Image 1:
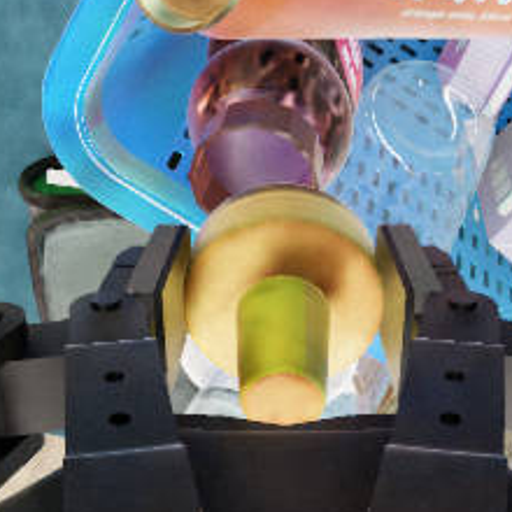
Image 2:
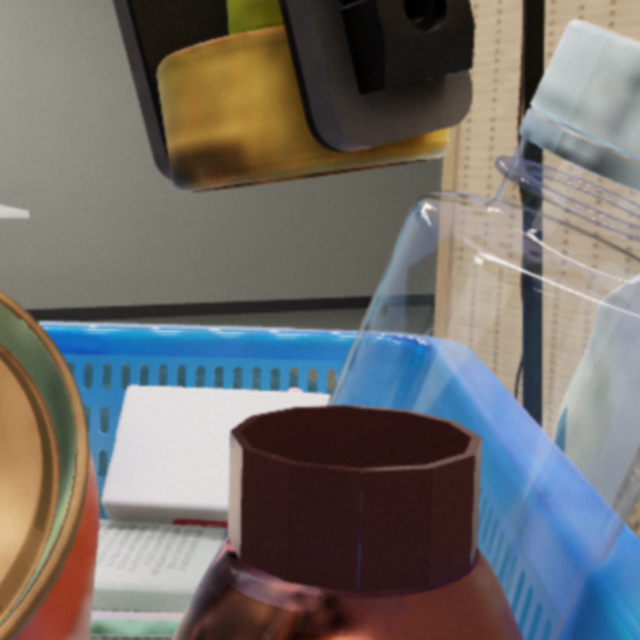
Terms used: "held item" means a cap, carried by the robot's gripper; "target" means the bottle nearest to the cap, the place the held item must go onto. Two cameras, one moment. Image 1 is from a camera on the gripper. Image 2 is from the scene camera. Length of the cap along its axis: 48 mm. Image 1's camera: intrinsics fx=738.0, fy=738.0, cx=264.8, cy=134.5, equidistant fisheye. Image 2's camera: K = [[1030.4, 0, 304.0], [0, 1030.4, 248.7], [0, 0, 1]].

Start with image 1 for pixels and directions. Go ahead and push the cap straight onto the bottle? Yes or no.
No. Swing the cap's back end 4° to the left and 8° further from the camera, pivoting on its leading end. Shift the cap 11.5 mm to the left and 3.0 mm further from the camera. Then push it straight on.
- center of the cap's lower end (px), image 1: [283, 264]
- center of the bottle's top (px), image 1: [252, 182]
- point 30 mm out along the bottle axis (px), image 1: [234, 247]
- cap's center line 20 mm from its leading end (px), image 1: [283, 314]
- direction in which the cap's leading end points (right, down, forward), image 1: [0.02, -0.34, 0.94]
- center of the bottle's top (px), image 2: [356, 433]
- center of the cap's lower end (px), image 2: [312, 175]
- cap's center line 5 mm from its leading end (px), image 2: [308, 141]
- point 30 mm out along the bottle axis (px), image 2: [362, 220]
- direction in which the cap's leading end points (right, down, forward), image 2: [0.14, 0.99, 0.05]
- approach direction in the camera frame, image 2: [-0.02, 1.00, 0.08]
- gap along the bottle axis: 36.0 mm
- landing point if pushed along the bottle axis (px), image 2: [306, 416]
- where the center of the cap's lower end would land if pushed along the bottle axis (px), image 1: [297, 182]

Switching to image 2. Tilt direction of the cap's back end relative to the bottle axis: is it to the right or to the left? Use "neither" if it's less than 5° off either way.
left

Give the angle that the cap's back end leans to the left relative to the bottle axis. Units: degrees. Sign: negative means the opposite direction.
9

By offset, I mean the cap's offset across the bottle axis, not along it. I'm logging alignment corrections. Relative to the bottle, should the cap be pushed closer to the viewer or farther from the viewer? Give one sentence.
It should be pushed closer to the viewer.

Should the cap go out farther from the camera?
No
